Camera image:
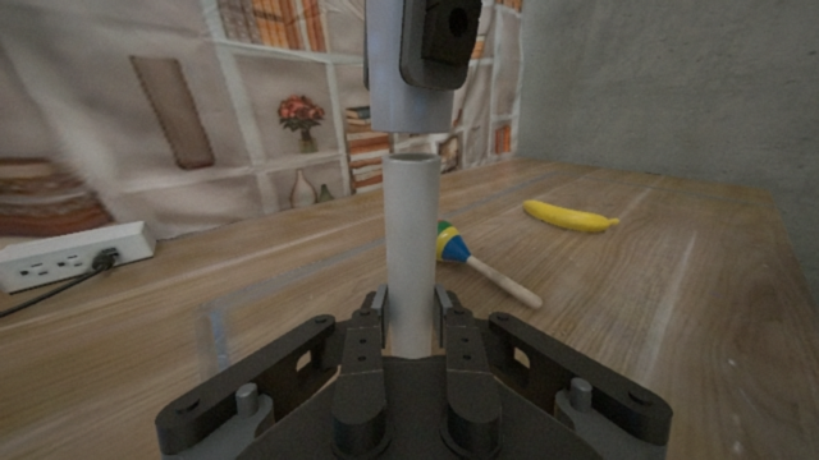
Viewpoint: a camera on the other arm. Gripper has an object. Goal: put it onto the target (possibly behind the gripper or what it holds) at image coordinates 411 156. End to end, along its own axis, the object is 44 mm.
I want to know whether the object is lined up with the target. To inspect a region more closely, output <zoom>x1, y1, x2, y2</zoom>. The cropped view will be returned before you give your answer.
<zoom>320, 60, 460, 200</zoom>
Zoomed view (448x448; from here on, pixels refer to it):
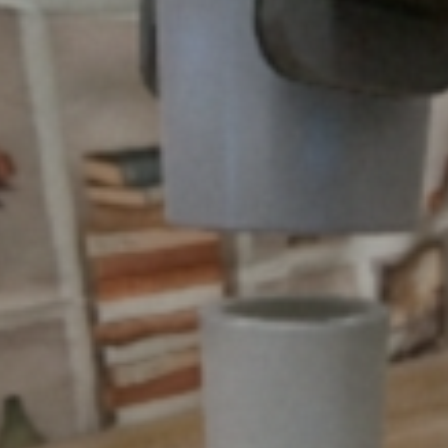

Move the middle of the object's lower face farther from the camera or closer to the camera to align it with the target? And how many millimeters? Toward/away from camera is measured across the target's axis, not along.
Hard to tell from this view: somewhere between 7 mm closer and 8 mm farther. A closer look or another angle would help.

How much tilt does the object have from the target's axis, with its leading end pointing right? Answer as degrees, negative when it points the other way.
-2
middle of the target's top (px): (294, 306)
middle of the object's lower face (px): (292, 225)
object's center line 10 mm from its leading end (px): (294, 142)
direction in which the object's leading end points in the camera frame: [-0.02, 0.90, 0.43]
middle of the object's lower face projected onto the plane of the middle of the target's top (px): (293, 306)
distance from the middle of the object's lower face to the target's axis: 0 mm
